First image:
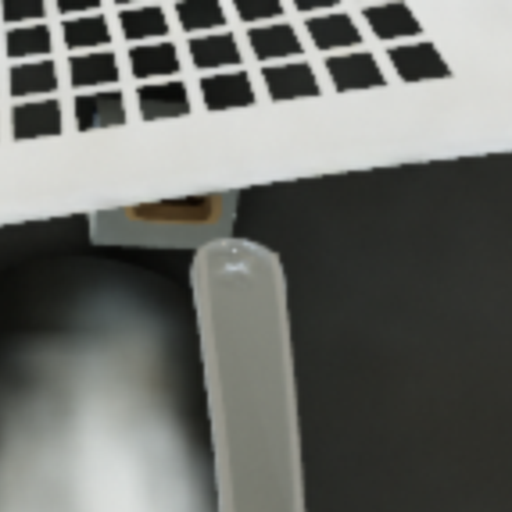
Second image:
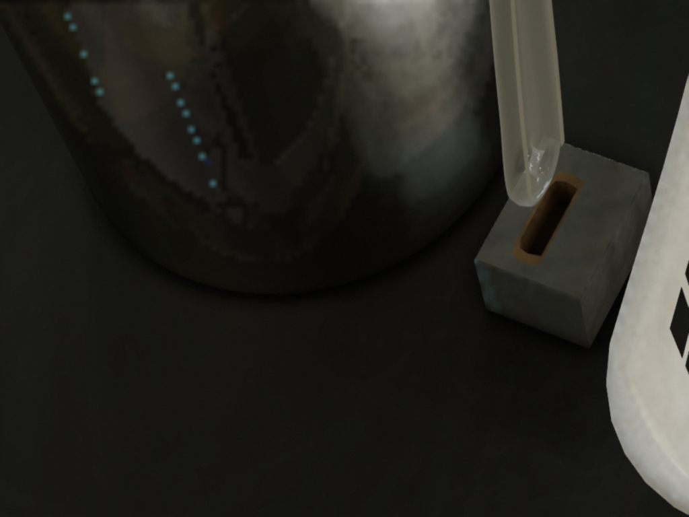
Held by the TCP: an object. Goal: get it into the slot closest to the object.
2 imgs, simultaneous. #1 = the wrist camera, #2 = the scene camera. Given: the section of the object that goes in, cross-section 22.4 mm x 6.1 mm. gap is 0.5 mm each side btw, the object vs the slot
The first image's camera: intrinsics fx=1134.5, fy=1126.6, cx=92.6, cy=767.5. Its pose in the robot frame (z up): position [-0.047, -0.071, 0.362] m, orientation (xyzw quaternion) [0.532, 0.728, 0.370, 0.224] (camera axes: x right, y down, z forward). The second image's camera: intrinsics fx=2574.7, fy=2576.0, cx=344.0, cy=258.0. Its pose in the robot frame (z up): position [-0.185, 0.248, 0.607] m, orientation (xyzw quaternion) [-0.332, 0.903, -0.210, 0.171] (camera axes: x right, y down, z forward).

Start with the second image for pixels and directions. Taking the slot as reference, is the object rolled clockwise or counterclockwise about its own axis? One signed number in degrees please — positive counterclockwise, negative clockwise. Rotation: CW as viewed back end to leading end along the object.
2

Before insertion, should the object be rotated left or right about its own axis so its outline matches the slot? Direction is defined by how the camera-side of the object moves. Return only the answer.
Left

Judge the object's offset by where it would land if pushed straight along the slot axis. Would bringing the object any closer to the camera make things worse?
Yes

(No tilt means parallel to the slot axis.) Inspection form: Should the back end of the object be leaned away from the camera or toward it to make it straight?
The back end should be leaned 4° toward the camera.

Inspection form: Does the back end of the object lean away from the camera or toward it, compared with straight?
The back end leans 4° away from the camera.

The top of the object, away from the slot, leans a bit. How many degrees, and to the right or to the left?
4° to the right
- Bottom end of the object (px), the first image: (233, 245)
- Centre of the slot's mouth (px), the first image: (173, 208)
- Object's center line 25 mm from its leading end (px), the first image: (238, 290)
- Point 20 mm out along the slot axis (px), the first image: (180, 240)
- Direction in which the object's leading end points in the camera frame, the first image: [0.02, -0.76, 0.64]
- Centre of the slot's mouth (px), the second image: (547, 217)
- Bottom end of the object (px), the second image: (537, 190)
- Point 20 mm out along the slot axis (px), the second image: (539, 177)
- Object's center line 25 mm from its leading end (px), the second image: (532, 130)
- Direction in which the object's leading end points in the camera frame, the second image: [0.11, 0.56, 0.82]
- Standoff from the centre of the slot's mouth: 35.5 mm
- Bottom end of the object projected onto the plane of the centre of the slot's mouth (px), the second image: (551, 261)
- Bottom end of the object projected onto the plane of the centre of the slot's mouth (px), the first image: (215, 186)

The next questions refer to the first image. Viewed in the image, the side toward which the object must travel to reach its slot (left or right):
Left

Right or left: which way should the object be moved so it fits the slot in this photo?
left
